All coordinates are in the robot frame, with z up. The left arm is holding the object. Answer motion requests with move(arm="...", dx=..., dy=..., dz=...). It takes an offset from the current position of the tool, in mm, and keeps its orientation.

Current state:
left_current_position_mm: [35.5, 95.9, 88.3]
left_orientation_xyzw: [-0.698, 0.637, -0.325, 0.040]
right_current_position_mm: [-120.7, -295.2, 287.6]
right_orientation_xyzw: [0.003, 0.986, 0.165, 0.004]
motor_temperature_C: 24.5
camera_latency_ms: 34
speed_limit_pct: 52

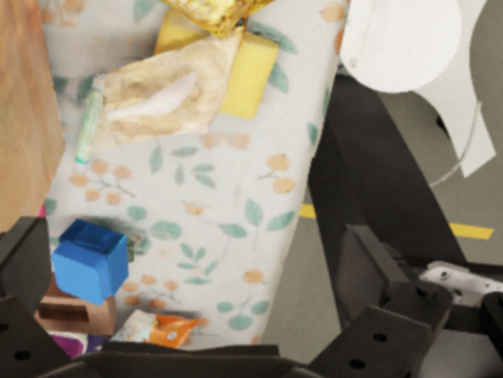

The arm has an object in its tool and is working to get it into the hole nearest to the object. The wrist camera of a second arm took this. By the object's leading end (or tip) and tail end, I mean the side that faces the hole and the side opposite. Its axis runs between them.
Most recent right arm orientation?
[0.003, 0.986, 0.165, 0.004]

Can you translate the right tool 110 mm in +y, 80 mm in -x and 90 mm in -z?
move(arm="right", dx=-80.0, dy=110.0, dz=-90.0)
